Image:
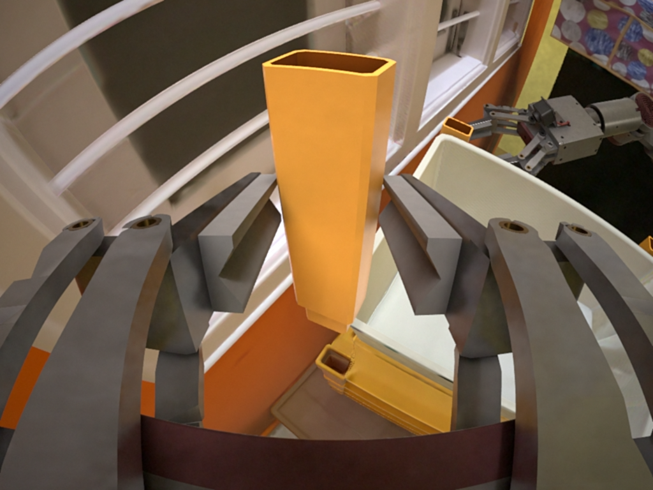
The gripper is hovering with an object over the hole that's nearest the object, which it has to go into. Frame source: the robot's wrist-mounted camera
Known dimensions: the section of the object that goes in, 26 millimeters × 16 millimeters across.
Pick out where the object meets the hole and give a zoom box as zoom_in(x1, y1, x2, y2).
zoom_in(190, 170, 430, 410)
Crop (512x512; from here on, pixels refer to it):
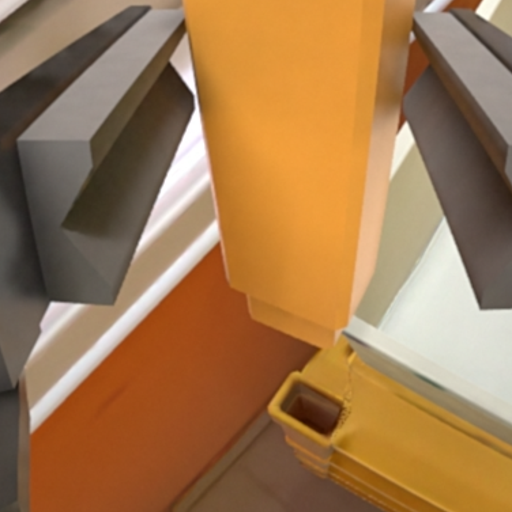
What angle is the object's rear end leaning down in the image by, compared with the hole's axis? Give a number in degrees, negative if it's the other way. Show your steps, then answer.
Leading end at [300, 311]
50 mm back along its center line: [300, 202]
If it were straight, that would be at [293, 244]
The difference has a component of 44.2 px up in the image
At about 4.24 px/mm, that's 44.2 / 4.24 = 10.4 mm
Its rear end leans asin(10.4 / 50) = 12° that way, so its leading end points down in the image
Final answer: -12
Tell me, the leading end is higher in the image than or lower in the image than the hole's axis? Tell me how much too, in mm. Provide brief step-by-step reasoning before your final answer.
Leading end at [300, 311], hole at [309, 408]
Gap along the axis ≈ 149.0 mm
Pushed straight in, it lands at [309, 394]
Its miss has a component of 14.4 px up in the image
Scale that way ≈ 1.95 px/mm
Offset = 14.4 / 1.95 = 7.4 mm
Final answer: higher, 7.4 mm
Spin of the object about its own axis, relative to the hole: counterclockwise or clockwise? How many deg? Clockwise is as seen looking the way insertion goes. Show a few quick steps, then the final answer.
Across its leading end, its midline runs from [259, 294] to [343, 328]
Matched to the hole, that would run from [262, 289] to [340, 333]
So it's rolled about 7° counterclockwise
Final answer: counterclockwise, 7 degrees
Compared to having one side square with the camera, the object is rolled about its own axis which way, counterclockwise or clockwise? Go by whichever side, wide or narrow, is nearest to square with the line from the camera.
clockwise
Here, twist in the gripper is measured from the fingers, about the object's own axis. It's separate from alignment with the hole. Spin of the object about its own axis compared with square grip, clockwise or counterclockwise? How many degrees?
clockwise, 25 degrees
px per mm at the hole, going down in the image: 2.0
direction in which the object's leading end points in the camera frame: [0.01, 0.67, 0.75]
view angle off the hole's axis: 8 degrees
